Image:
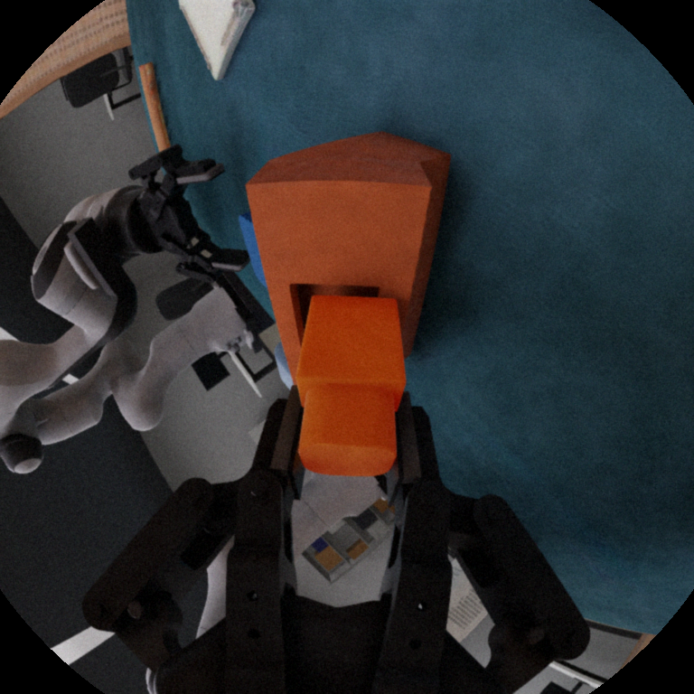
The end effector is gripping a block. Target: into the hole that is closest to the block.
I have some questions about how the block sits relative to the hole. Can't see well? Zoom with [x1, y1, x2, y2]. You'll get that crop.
[200, 230, 520, 550]
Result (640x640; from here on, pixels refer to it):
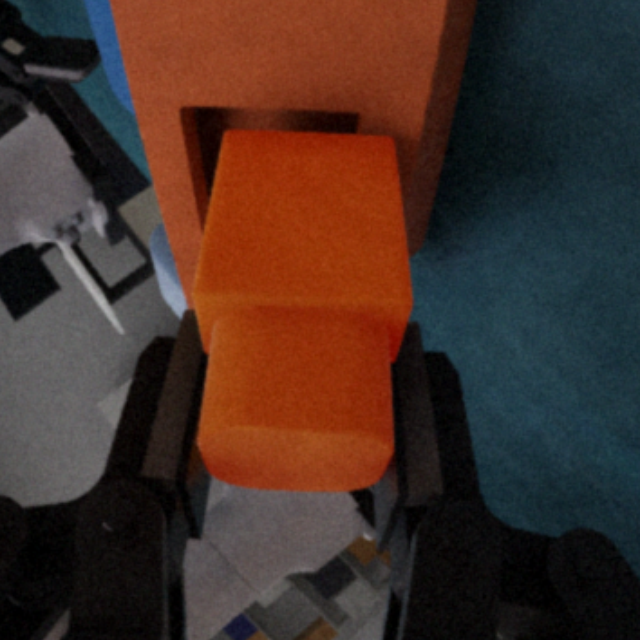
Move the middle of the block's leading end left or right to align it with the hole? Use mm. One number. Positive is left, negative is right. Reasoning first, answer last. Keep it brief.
Leading end at (304, 243), hole at (273, 220)
Gap along the axis ≈ 4.4 mm
Pushed straight in, it lands at (305, 227)
Its miss has a component of 32.3 px right
Scale that way ≈ 4.38 px/mm
Offset = 32.3 / 4.38 = 7.4 mm
Answer: 7.4
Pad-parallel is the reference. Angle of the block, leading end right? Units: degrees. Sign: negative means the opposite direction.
-1
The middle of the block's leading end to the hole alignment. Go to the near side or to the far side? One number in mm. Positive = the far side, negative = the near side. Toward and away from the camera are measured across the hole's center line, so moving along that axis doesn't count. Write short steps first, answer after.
Leading end at (304, 243), hole at (273, 220)
Gap along the axis ≈ 4.4 mm
Pushed straight in, it lands at (305, 227)
Its miss has a component of 4.9 px to the far side
Scale that way ≈ 2.71 px/mm
Offset = 4.9 / 2.71 = 1.8 mm
Answer: -1.8
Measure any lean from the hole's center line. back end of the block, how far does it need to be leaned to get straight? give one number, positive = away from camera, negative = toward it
+4°
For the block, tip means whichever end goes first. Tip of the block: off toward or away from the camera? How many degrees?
Away, 4°
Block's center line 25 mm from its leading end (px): (300, 338)
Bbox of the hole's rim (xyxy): [178, 106, 363, 299]
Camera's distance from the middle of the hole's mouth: 13.3 cm
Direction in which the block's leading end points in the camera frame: [0.04, -0.74, 0.67]
